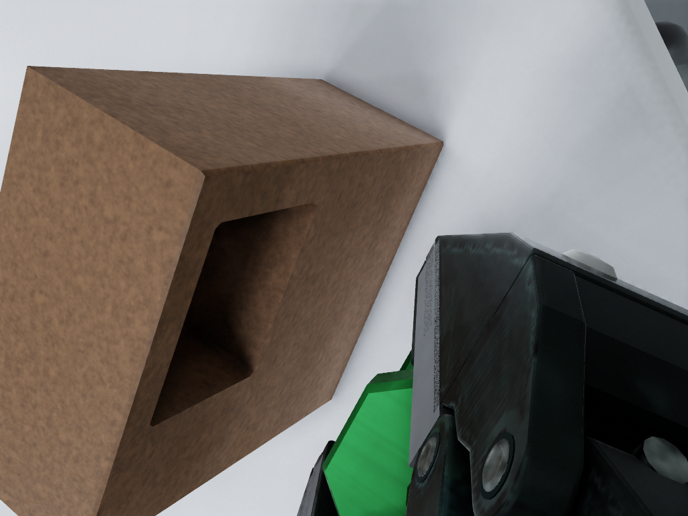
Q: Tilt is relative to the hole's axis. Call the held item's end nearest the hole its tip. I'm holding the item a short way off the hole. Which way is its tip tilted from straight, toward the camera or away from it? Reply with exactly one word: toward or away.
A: toward

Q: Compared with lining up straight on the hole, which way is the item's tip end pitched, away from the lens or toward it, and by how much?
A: Toward the lens, 7°

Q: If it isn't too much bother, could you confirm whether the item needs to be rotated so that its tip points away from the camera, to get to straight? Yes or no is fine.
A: Yes

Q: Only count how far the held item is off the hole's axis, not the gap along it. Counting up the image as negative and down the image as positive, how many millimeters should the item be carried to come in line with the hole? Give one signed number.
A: +2 mm

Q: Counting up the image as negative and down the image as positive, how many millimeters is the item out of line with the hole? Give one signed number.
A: -2 mm

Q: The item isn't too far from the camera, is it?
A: No, it isn't.
